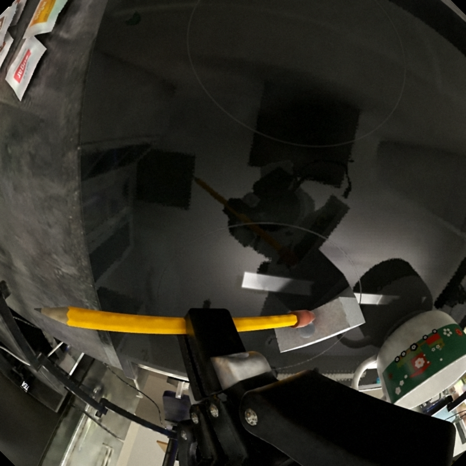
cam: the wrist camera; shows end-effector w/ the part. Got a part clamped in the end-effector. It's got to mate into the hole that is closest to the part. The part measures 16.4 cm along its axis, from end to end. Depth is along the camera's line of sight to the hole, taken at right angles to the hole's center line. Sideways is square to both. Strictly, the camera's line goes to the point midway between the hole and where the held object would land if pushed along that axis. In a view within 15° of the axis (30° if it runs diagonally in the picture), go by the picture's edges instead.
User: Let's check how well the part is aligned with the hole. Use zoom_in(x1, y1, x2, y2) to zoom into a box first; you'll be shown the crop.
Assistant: zoom_in(250, 240, 350, 340)
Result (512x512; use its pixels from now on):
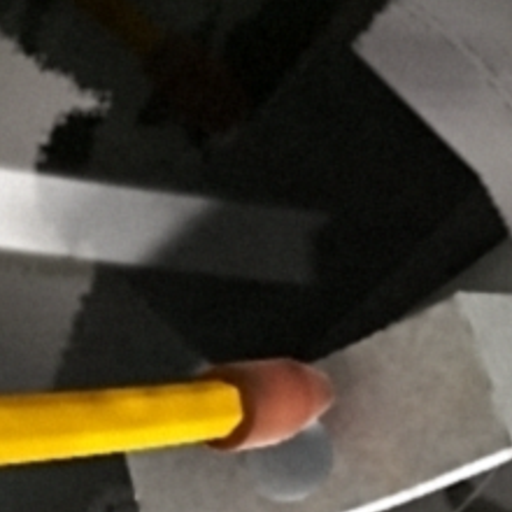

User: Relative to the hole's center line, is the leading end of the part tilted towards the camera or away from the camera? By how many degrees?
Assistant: Towards, 4°

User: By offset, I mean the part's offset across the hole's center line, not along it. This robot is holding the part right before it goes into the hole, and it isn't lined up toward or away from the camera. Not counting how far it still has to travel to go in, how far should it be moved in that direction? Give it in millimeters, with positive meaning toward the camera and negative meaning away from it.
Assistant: -5.8 mm

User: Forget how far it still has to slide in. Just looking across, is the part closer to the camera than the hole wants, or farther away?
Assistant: closer

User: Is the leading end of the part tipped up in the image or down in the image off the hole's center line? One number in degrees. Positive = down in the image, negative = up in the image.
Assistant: -2

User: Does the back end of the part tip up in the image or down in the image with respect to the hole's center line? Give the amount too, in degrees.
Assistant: Down, 2°

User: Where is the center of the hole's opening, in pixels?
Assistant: [289, 458]

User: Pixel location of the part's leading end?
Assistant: [313, 395]

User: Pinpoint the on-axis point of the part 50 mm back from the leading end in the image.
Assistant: [70, 424]

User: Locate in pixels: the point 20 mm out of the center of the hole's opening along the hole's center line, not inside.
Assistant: [214, 470]

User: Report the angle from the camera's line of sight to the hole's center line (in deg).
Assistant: 31°

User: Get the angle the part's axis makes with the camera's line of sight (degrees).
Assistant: 33°

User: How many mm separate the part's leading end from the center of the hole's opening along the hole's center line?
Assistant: 1.5 mm

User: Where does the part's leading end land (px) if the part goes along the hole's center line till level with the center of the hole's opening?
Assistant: [318, 395]

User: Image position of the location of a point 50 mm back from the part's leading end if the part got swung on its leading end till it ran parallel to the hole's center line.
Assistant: [92, 408]
